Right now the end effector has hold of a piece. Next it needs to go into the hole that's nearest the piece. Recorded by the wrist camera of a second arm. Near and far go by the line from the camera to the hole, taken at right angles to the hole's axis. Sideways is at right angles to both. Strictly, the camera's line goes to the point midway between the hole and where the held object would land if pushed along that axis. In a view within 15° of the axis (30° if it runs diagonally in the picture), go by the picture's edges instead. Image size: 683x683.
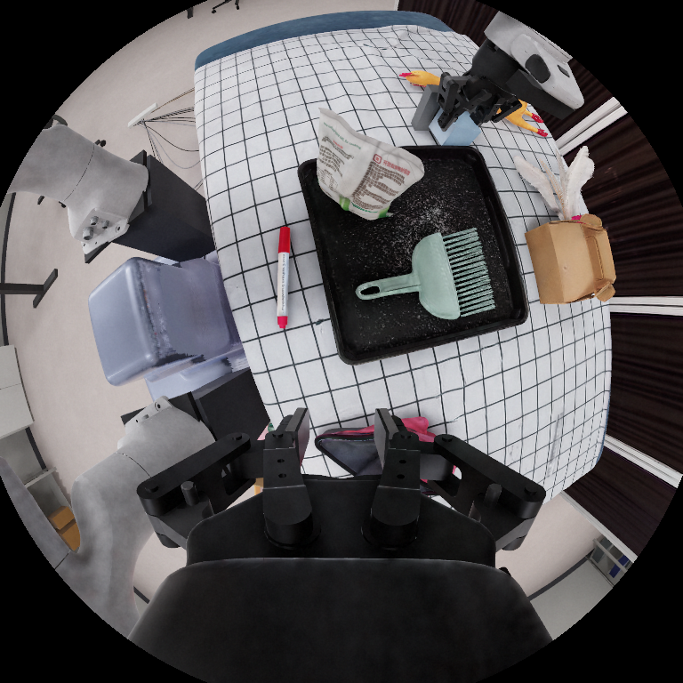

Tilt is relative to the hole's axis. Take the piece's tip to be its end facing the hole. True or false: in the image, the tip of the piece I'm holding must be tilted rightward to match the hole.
True
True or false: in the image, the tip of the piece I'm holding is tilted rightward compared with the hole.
False
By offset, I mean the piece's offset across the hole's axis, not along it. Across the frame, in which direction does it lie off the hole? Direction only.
left
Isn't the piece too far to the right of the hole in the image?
No
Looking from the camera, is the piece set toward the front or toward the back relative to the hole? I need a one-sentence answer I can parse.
It is set toward the back.
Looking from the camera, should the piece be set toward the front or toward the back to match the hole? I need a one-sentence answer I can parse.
It should be set toward the front.
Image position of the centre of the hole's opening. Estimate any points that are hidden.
[451, 111]
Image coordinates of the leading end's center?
[448, 118]
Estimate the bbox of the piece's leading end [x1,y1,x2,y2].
[428, 105, 467, 130]
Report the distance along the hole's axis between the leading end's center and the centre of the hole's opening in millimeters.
5 mm
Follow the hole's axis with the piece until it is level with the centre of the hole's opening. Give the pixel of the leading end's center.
[447, 116]
